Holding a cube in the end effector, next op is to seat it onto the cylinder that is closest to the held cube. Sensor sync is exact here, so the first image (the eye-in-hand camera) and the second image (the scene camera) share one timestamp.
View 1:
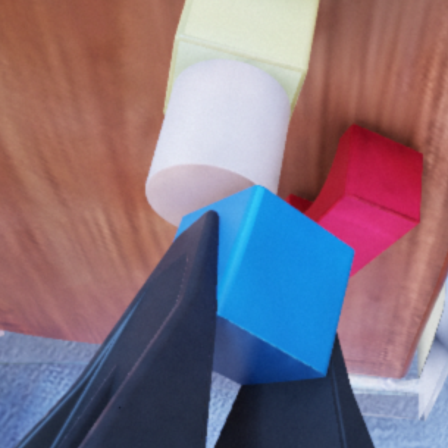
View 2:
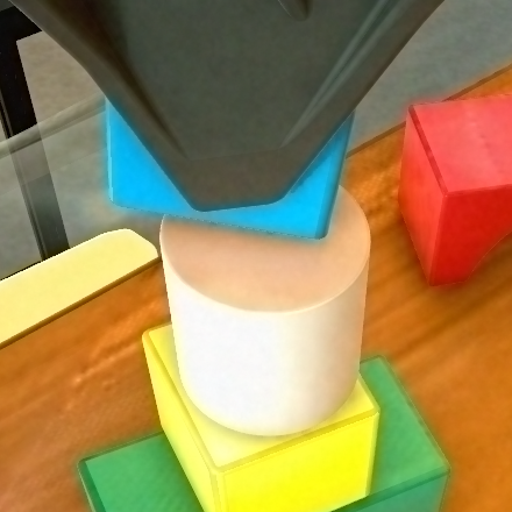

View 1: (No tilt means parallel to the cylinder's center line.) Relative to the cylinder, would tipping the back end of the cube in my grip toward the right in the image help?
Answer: Yes

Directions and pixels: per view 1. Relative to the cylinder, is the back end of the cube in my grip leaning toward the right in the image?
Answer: No

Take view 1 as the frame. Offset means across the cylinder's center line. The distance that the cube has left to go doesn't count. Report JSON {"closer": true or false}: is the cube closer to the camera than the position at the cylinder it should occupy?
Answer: {"closer": false}

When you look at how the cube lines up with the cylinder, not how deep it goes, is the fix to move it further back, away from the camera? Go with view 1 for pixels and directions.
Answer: No

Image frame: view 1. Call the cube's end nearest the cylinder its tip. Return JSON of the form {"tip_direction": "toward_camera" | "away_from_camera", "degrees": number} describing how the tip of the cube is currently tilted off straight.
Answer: {"tip_direction": "toward_camera", "degrees": 4}

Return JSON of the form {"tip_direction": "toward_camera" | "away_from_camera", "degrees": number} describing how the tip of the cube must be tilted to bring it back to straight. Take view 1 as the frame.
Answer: {"tip_direction": "away_from_camera", "degrees": 4}

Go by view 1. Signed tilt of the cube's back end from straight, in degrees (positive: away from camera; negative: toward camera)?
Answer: +4°

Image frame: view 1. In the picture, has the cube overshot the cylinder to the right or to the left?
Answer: It has overshot to the right.

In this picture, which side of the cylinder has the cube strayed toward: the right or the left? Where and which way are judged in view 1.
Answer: It has strayed toward the right.

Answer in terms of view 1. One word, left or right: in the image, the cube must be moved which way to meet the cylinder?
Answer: left
